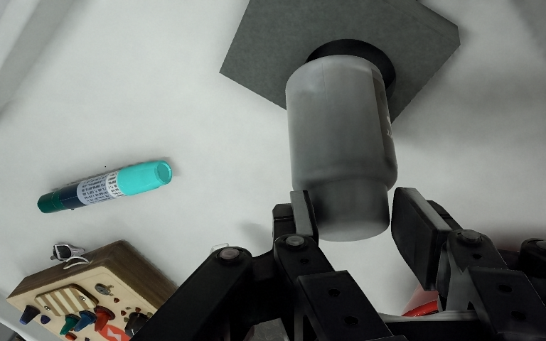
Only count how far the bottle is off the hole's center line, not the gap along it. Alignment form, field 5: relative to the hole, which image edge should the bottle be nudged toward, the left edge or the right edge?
Right edge
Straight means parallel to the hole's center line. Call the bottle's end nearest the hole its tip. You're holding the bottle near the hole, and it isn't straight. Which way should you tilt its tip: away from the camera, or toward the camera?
away
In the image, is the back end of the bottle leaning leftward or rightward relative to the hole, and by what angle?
Rightward, 18°
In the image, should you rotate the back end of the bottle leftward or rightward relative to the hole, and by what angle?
Leftward, 18°
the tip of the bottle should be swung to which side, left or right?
right
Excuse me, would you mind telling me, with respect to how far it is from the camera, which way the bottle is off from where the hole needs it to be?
Too near the camera
